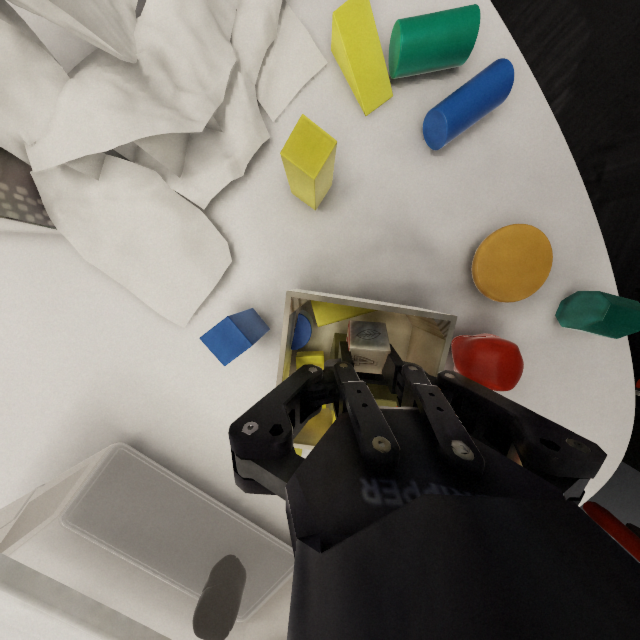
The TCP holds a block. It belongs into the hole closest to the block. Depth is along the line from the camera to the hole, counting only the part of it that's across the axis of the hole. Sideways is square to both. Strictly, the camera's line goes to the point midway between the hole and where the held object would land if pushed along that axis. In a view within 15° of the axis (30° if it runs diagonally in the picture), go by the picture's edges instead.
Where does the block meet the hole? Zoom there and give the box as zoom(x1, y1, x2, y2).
zoom(320, 310, 420, 410)
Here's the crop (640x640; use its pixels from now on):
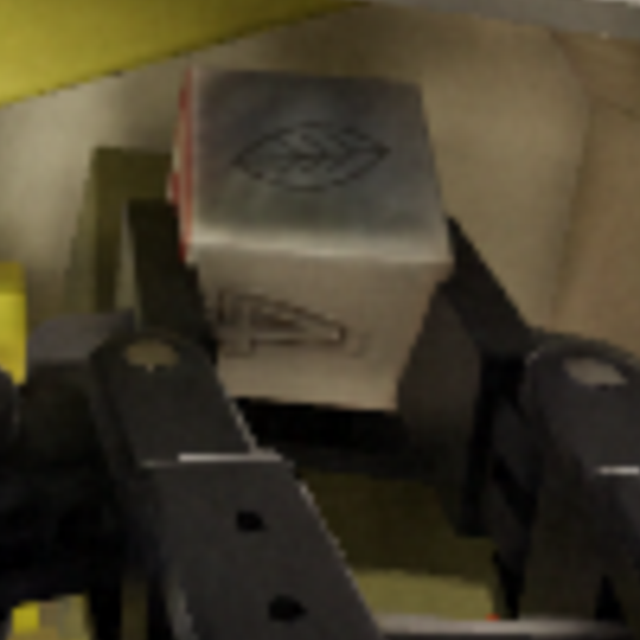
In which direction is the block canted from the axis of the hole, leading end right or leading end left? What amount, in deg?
Right, 5 degrees
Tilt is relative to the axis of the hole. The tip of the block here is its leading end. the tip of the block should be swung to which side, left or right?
left
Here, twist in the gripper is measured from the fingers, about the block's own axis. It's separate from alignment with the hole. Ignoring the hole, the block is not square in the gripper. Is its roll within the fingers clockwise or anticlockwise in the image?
Clockwise
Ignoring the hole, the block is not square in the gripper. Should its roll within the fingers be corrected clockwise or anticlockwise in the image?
Anticlockwise
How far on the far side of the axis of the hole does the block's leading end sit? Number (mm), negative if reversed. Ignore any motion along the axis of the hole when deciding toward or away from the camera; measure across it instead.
0
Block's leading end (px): [272, 308]
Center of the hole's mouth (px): [265, 333]
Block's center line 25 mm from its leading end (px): [303, 180]
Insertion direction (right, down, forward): [-0.10, 0.73, 0.68]
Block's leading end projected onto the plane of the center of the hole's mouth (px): [263, 329]
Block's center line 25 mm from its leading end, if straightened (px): [322, 184]
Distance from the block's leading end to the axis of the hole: 1 mm
